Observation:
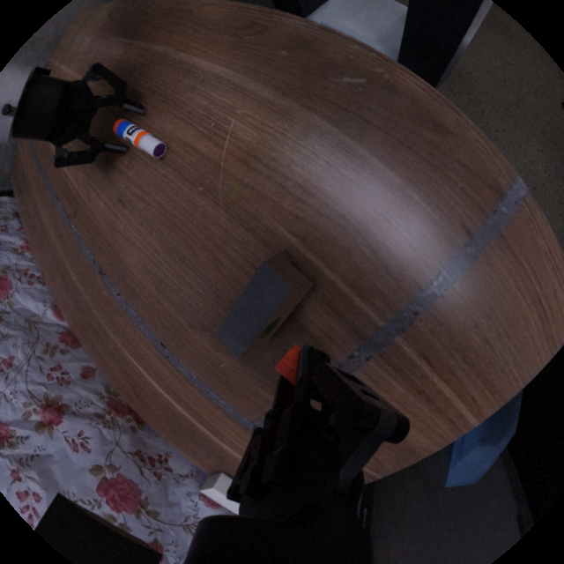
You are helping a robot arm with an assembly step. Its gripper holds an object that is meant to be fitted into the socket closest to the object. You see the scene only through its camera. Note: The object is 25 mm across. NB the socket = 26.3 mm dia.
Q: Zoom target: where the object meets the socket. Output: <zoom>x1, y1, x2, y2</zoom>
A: <zoom>210, 300, 310, 400</zoom>
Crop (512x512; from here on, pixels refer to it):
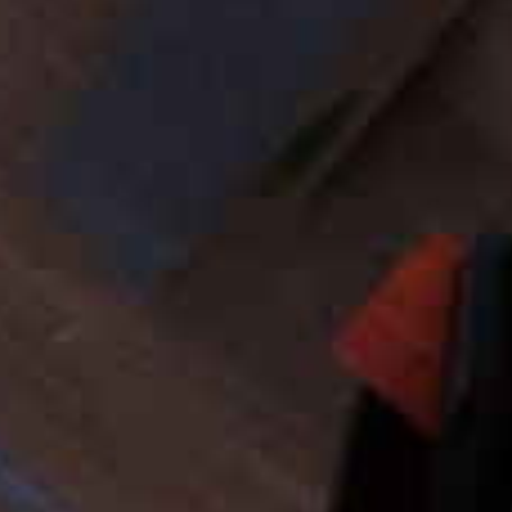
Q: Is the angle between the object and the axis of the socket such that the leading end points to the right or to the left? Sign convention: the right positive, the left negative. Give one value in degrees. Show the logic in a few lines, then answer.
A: Leading end at (387, 290)
10 mm back along its center line: (437, 333)
If it were straight, that would be at (434, 336)
The difference has a component of 4.4 px to the right
At about 6.65 px/mm, that's 4.4 / 6.65 = 0.7 mm
Its back end leans asin(0.7 / 10) = 4° that way, so its leading end points to the left
Answer: -4
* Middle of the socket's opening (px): (314, 143)
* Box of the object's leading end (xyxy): [331, 228, 442, 351]
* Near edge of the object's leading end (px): (379, 285)
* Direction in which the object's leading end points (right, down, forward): [-0.74, -0.60, 0.31]
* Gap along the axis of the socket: 26.5 mm
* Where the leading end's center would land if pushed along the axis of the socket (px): (267, 168)
